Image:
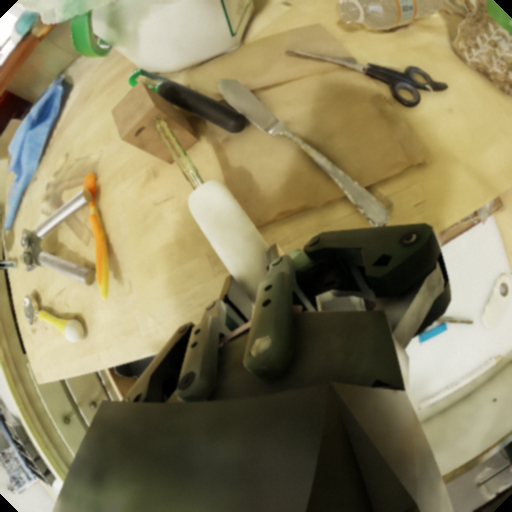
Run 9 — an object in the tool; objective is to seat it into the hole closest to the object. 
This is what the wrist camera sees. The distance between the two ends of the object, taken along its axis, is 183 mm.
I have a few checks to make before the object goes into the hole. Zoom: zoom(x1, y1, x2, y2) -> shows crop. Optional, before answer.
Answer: zoom(120, 60, 220, 160)
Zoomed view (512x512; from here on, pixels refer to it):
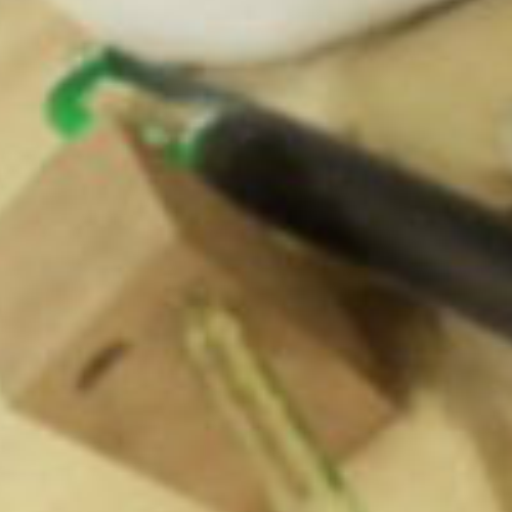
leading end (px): (177, 297)
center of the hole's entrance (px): (99, 364)
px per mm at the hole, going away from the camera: 4.6
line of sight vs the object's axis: 52 deg
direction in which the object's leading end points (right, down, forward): [-0.56, -0.83, -0.05]
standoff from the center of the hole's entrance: 3.5 mm
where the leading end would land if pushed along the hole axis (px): (170, 285)
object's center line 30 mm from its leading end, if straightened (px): (243, 421)

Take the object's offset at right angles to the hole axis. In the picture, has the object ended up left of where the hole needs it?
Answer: No

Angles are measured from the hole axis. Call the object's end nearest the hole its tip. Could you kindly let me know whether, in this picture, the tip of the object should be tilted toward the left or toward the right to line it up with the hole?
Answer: The tip should be tilted toward the right.

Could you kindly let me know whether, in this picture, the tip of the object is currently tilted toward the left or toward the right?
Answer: The tip is tilted toward the left.

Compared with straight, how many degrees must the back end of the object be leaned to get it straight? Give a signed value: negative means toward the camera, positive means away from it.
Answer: -11°

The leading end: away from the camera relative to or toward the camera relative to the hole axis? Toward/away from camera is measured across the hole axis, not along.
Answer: toward

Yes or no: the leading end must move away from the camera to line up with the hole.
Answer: yes
